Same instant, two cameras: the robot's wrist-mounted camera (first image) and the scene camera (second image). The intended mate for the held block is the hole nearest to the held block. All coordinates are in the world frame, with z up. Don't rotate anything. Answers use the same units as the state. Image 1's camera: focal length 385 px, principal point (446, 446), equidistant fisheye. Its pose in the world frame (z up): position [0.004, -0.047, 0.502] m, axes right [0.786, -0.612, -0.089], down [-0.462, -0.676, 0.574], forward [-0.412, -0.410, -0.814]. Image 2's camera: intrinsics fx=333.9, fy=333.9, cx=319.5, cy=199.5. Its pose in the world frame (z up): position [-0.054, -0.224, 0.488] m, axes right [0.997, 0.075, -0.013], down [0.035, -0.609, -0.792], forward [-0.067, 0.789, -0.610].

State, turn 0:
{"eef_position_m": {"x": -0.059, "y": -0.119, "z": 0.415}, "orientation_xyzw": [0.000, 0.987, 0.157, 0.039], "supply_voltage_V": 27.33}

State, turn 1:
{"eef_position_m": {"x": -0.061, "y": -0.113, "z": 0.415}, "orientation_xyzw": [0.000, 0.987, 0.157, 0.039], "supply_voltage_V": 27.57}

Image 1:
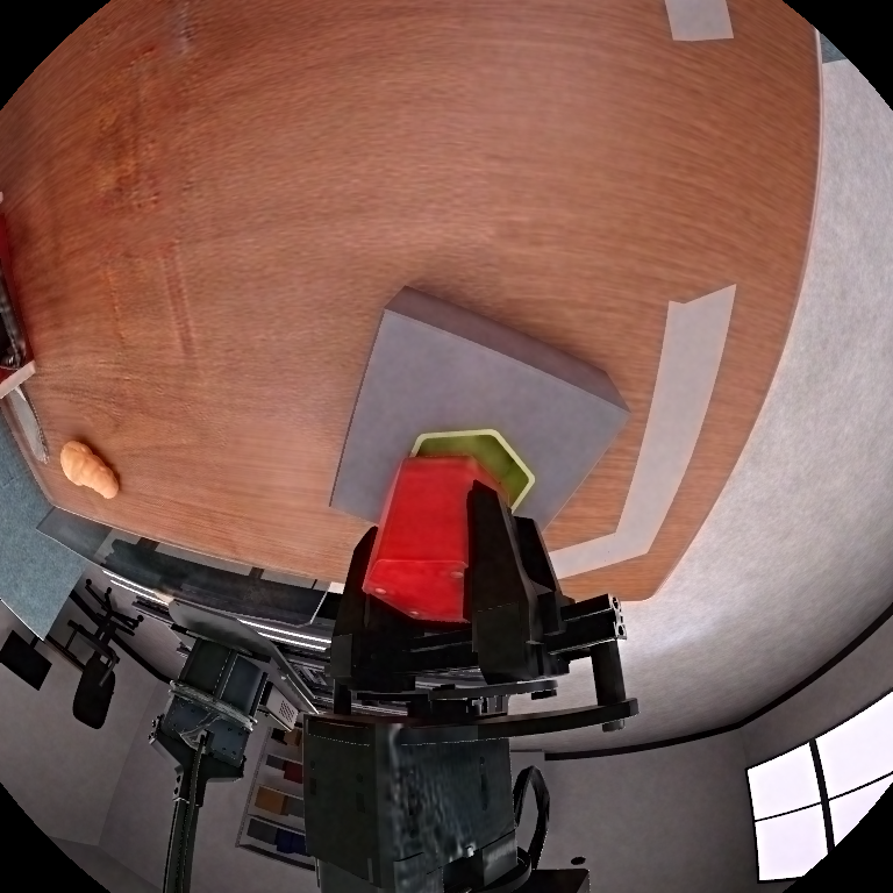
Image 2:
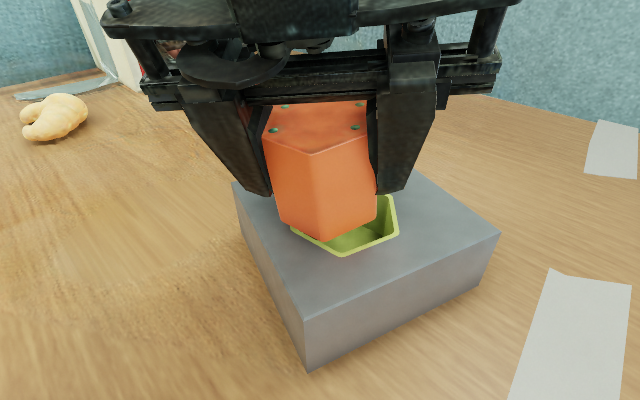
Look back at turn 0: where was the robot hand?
{"x": -0.059, "y": -0.119, "z": 0.415}
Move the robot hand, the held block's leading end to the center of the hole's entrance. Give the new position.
{"x": -0.054, "y": -0.115, "z": 0.411}
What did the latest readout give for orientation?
[0.000, 0.987, 0.157, 0.039]
